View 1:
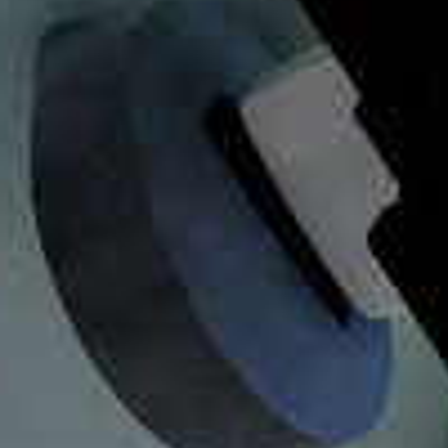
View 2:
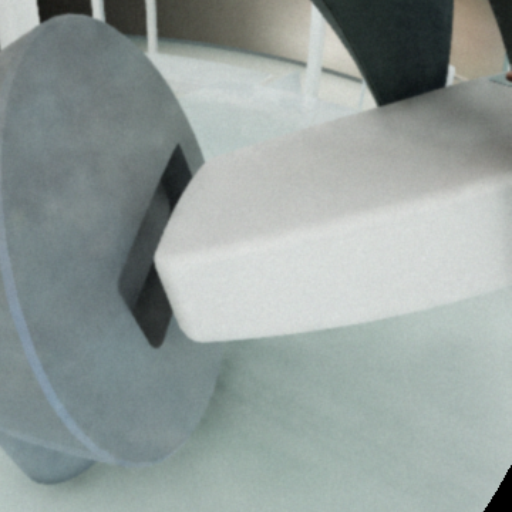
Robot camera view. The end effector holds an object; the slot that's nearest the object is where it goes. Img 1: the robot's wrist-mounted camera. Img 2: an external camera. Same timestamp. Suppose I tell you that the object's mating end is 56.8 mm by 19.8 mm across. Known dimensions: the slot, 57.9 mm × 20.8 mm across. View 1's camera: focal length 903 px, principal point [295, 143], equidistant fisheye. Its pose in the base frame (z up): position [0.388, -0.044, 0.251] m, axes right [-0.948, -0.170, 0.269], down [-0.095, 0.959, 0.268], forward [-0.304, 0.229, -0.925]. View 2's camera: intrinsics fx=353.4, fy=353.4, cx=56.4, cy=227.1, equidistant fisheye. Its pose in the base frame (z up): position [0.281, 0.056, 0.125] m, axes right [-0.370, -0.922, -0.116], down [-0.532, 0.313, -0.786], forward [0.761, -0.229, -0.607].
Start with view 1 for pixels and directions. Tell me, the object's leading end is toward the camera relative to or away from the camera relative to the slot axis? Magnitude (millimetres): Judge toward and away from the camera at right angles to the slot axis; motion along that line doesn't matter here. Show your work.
View 1: leading end at [303, 203], slot at [283, 210]
View 2: leading end at [191, 232], slot at [172, 227]
Let g be the gap along the axis, d the offset away from view 1's camera, and s the offset downward in view 1
s ≈ 0.3 mm
In view 1 it looks 4.7 mm out along the axis: 0.93 g + 0.38 d = 4.7
In view 2 it looks 1.8 mm across the axis (down is positive): 0.99 d + 0.1 s = 1.8
Solving: g = 4.3 mm, d = 1.8 mm
Answer: away, 1.8 mm

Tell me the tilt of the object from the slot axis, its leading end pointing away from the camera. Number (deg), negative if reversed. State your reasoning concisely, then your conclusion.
If it were straight, the object would be seen about 69° from end-on
It's seen about 68° from end-on
Its back end leans 69 - 68 = 1° toward the camera, so its leading end points away from the camera
Answer: 1

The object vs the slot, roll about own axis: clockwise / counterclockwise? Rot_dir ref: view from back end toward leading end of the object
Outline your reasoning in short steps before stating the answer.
Across its leading end, its midline runs from [243, 102] to [360, 297]
Matched to the slot, that would run from [238, 109] to [362, 287]
So it's rolled about 9° clockwise
Answer: clockwise

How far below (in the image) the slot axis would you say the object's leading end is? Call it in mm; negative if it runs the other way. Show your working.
Leading end at [303, 203], slot at [283, 210]
Gap along the axis ≈ 4.3 mm
Pushed straight in, it lands at [287, 211]
Its miss has a component of 1.6 px down in the image
Scale that way ≈ 4.64 px/mm
Offset = 1.6 / 4.64 = 0.3 mm
Answer: 0.3

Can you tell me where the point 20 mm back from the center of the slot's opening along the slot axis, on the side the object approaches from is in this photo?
[365, 174]

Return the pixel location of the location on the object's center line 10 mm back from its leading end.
[343, 185]

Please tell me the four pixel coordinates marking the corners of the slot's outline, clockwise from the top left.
[219, 82], [352, 277], [345, 334], [199, 127]

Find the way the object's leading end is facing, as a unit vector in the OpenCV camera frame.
[-0.84, 0.41, 0.36]

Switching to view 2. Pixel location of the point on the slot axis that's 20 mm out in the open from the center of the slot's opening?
[257, 210]

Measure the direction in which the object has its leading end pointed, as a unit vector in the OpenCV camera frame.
[-0.75, 0.20, 0.63]

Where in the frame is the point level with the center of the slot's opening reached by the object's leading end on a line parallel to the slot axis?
[174, 235]

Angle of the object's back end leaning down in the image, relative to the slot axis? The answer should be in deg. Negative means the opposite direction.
-1

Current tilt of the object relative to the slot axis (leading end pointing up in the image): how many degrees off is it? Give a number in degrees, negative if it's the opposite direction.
-1
